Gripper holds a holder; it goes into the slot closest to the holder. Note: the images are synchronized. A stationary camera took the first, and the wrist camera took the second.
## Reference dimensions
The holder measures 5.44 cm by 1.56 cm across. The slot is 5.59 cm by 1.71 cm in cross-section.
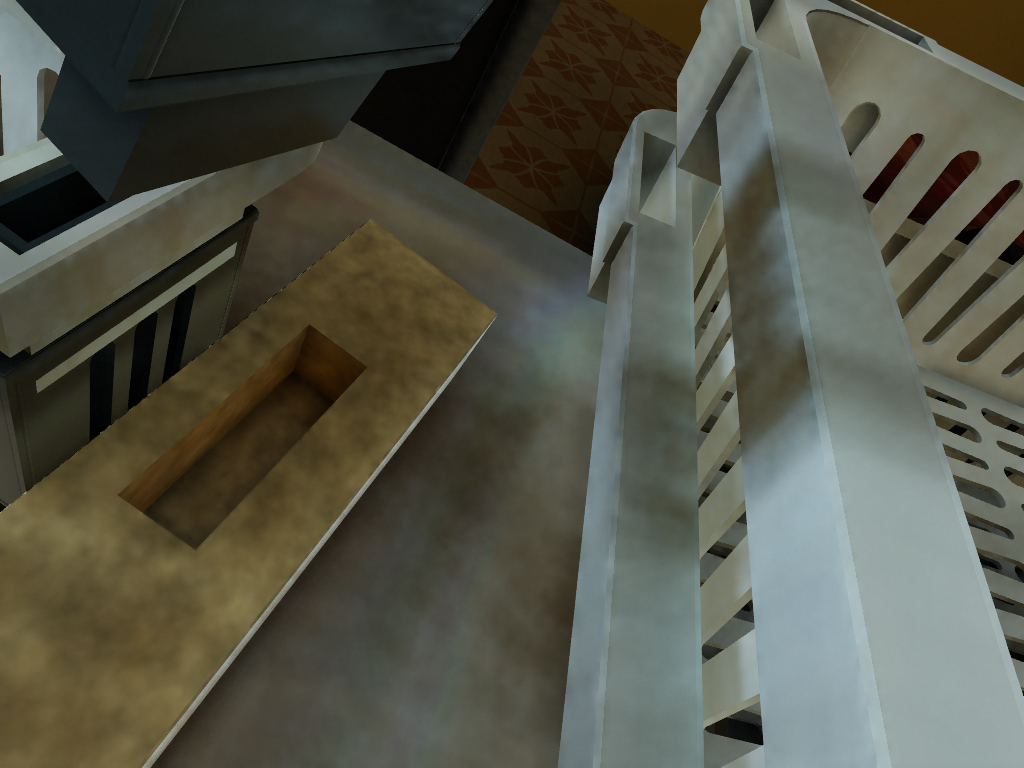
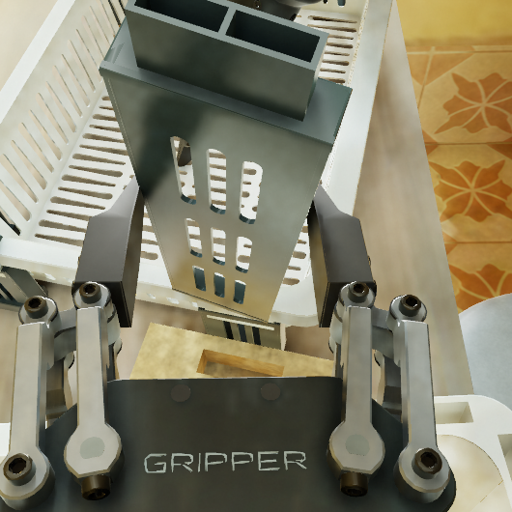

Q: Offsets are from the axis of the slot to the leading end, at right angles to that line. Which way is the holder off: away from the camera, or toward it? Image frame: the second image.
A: away
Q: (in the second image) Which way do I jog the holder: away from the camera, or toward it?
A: toward
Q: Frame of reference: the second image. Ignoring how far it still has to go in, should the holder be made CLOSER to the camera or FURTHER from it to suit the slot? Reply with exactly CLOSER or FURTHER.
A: CLOSER
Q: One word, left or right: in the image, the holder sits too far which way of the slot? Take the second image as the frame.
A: left
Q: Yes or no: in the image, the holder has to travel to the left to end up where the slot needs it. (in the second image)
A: No
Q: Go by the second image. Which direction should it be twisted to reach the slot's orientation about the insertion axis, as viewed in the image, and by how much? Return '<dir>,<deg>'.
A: counterclockwise,5
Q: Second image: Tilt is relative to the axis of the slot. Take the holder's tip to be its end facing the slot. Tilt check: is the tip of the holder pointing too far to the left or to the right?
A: left
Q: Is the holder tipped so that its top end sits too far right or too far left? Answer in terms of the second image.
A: right
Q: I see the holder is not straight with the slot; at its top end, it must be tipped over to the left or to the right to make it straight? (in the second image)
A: It must be tipped to the left.
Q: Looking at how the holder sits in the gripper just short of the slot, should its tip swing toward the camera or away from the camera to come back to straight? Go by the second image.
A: Its tip should swing 16° toward the camera.
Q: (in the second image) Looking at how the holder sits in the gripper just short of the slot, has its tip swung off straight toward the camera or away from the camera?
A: Its tip has swung 16° away from the camera.
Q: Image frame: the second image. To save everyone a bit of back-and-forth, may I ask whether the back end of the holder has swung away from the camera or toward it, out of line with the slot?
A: Toward
